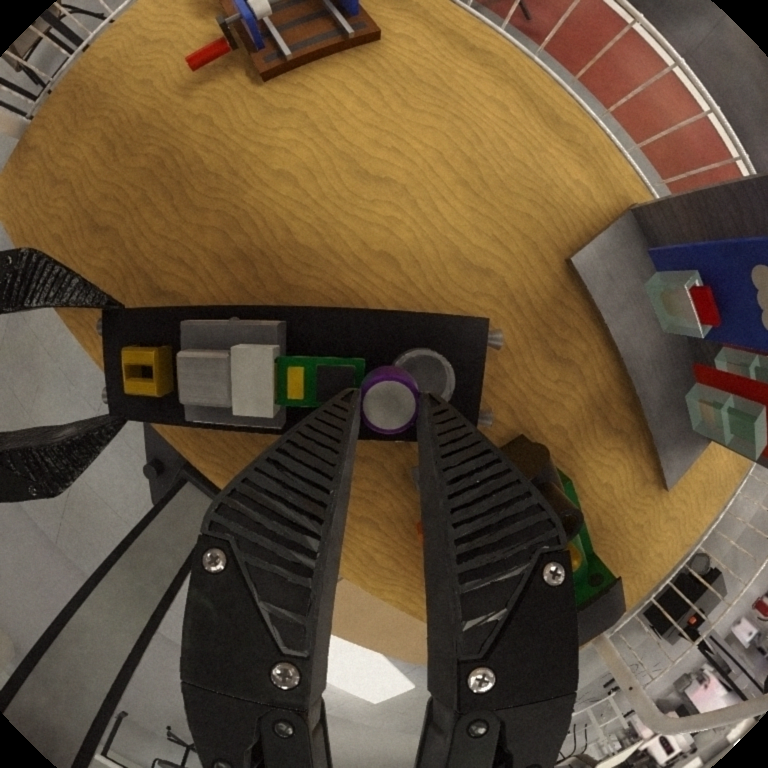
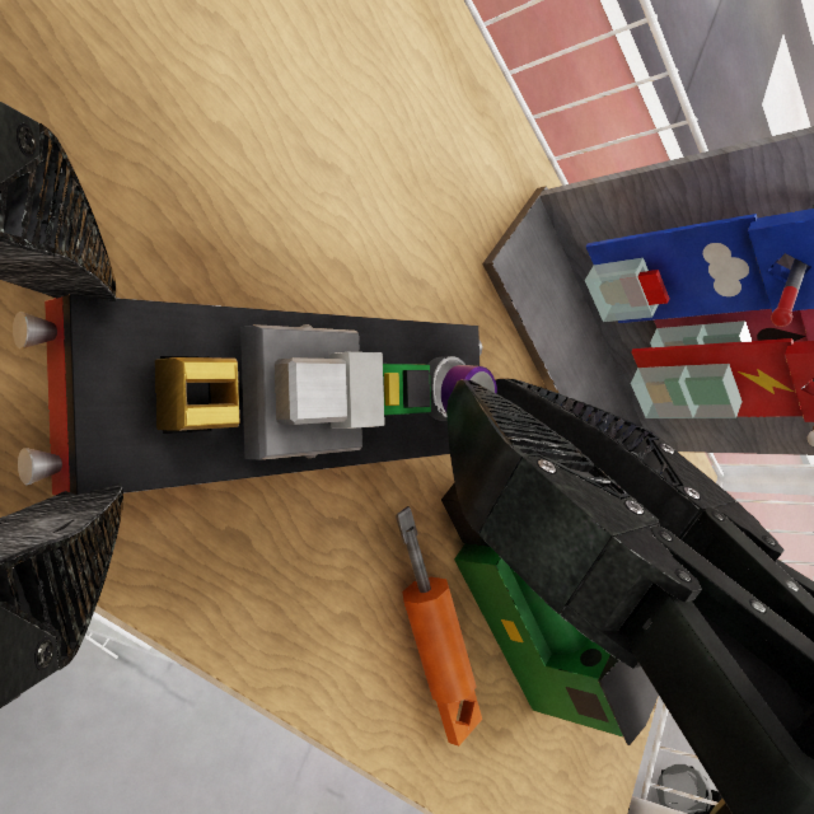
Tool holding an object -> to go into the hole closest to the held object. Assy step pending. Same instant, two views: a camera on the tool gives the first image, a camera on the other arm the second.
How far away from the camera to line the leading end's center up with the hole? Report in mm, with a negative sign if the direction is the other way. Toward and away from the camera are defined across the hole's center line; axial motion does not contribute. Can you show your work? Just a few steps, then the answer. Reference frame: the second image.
The second image: leading end at (457,391), hole at (453,388)
The first image: leading end at (388,393), hole at (422,383)
Let g be the gap along the axis, d the offset away from the second image's camera, and s the offset downward in the second image
s ≈ 1.2 mm
In the second image it looks 1.3 mm out along the axis: 0.78 g + 0.63 d = 1.3
In the first image it looks -10.1 mm across the axis (right is positive): 0.76 d - 0.64 s = -10.1
Solving: g = 11.6 mm, d = -12.3 mm
=> 12.3

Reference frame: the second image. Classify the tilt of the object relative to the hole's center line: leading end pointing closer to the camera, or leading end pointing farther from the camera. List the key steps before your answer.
Leading end at (457,391)
10 mm back along its center line: (480,394)
If it were straight, that would be at (481,390)
The difference has a component of 1.0 px closer to the camera
At about 1.84 px/mm, that's 1.0 / 1.84 = 0.5 mm
Its back end leans asin(0.5 / 10) = 3° that way, so its leading end points farther from the camera
=> farther
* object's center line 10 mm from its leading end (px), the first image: (389,405)
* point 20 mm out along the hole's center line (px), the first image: (433,398)
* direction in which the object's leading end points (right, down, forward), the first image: [0.01, -0.31, 0.95]
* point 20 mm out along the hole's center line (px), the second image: (499,386)
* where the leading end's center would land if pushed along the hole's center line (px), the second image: (431,392)
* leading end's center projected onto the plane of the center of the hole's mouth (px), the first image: (386,385)

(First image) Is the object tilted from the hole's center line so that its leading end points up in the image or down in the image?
up

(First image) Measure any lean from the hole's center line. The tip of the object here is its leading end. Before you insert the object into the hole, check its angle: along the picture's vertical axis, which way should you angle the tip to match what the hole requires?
Down

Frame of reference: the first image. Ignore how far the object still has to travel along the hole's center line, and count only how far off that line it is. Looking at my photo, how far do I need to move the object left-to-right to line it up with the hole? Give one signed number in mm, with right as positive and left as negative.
+12.2 mm

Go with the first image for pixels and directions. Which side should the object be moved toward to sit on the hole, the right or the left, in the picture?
right
